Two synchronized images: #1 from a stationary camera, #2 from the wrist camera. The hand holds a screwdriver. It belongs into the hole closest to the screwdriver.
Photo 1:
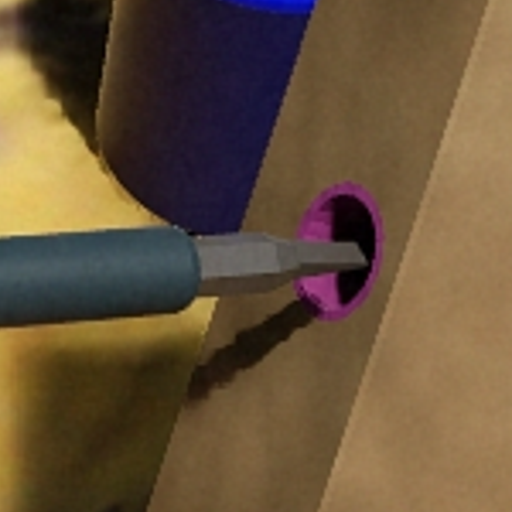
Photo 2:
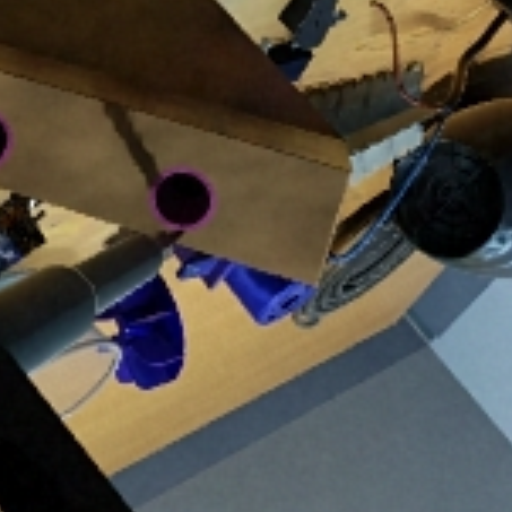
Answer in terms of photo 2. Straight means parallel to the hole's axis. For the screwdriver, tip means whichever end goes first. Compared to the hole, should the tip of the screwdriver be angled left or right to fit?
Left.

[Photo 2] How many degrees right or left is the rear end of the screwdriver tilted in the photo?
14° left.

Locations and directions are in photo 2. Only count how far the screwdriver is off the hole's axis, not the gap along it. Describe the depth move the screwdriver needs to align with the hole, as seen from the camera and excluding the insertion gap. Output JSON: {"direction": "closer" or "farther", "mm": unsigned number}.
{"direction": "closer", "mm": 5}

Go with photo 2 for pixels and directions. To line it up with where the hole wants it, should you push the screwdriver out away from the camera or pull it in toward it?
Pull in

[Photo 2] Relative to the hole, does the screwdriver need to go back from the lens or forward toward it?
Forward toward the lens, 5 mm.
